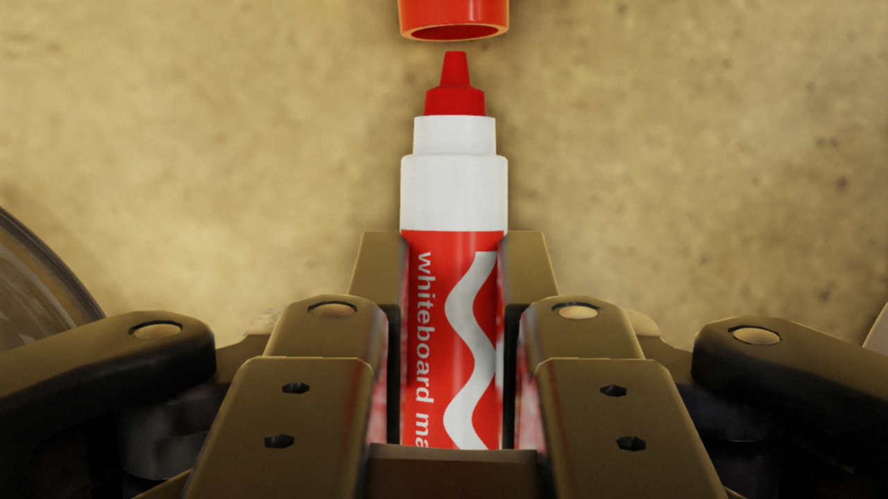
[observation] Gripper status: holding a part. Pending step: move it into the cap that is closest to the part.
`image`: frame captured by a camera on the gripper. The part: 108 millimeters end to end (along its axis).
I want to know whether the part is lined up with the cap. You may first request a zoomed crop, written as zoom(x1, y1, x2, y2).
zoom(320, 0, 610, 290)
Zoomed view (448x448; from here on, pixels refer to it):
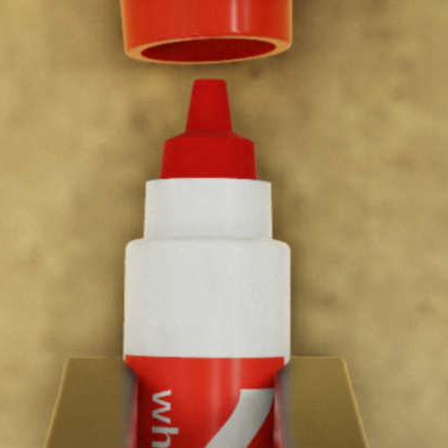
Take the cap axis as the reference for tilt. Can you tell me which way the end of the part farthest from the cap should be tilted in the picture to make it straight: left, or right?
Right
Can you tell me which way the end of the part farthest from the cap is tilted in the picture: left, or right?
Left
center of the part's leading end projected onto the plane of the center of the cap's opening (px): (208, 51)
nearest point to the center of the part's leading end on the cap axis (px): (209, 80)
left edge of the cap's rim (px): (140, 53)
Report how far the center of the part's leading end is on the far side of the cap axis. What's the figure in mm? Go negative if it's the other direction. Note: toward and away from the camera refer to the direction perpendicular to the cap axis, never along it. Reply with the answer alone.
+0.5
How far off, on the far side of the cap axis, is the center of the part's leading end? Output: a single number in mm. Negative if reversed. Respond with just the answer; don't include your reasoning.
+0.5
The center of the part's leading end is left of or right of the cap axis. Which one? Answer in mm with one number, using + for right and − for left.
0.0
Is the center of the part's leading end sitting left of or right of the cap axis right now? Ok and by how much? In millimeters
0.0 mm
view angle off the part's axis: 82°
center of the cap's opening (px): (208, 50)
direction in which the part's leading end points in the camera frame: [0.01, -1.00, -0.05]
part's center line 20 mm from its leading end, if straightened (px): (218, 284)
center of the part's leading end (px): (209, 81)
